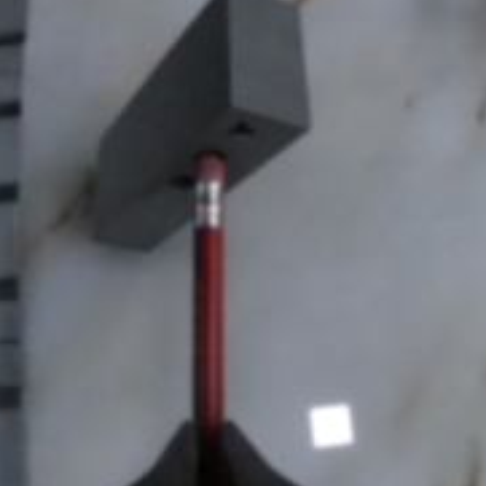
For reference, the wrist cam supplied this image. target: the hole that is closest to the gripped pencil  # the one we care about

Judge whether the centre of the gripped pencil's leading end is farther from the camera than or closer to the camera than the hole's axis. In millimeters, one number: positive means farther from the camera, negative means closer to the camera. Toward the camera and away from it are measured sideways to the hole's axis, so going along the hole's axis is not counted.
0.0

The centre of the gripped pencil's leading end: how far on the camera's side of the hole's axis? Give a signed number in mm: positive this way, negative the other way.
0.0

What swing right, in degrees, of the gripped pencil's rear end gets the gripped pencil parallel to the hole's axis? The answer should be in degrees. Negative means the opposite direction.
0.7

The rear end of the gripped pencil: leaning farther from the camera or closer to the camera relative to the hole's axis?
farther

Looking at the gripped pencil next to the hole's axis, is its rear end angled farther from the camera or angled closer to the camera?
farther
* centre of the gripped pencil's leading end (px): (209, 160)
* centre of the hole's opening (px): (209, 157)
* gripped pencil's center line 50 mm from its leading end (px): (208, 352)
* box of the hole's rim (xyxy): [192, 149, 226, 165]
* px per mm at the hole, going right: 3.8
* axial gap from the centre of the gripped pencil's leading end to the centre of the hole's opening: 0.9 mm
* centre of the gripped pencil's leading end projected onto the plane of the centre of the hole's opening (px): (209, 157)
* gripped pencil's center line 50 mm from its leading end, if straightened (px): (210, 350)
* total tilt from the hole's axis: 2.6°
